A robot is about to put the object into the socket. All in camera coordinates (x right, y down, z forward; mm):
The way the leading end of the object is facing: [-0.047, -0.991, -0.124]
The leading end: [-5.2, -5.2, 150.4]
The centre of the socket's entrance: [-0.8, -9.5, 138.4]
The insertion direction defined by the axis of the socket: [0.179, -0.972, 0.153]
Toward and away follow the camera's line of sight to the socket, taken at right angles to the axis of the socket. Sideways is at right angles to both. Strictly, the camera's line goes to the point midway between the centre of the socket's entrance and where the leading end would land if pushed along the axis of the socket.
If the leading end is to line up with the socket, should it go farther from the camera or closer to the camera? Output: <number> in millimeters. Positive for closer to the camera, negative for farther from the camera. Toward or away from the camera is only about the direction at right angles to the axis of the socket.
+13
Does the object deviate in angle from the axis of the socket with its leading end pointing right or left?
left
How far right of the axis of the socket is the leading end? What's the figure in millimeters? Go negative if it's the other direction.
-3
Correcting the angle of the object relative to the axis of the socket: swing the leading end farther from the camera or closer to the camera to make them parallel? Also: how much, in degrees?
16 deg farther
